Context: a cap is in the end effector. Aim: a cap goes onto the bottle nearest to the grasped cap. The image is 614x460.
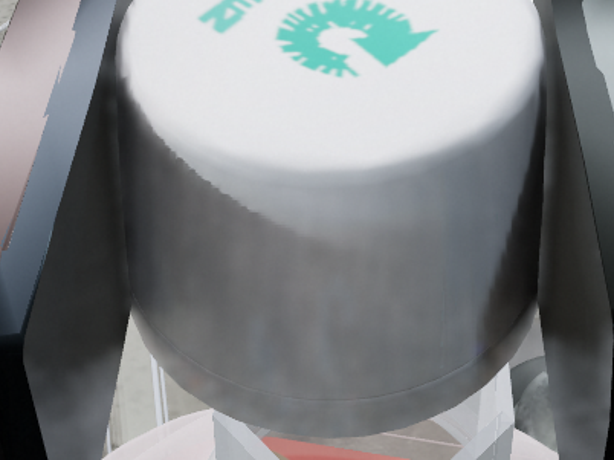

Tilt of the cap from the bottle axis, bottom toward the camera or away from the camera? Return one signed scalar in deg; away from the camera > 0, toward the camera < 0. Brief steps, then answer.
Bottom at (334, 254)
20 mm back along its center line: (331, 56)
If it were straight, that would be at (335, 57)
The difference has a component of 1.0 px away from the camera
At about 9.22 px/mm, that's 1.0 / 9.22 = 0.1 mm
Its top leans asin(0.1 / 20) = 0° that way
Answer: 0
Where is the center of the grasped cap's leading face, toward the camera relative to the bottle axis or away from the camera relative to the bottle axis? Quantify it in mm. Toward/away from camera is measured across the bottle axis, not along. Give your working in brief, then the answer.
Bottom at (334, 254), bottle at (364, 365)
Gap along the axis ≈ 16.3 mm
Pushed straight on, it lands at (333, 385)
Its miss has a component of 21.1 px toward the camera
Scale that way ≈ 10.03 px/mm
Offset = 21.1 / 10.03 = 2.1 mm
Answer: toward, 2.1 mm
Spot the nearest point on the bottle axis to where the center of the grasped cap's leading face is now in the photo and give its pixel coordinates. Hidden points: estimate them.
(367, 234)
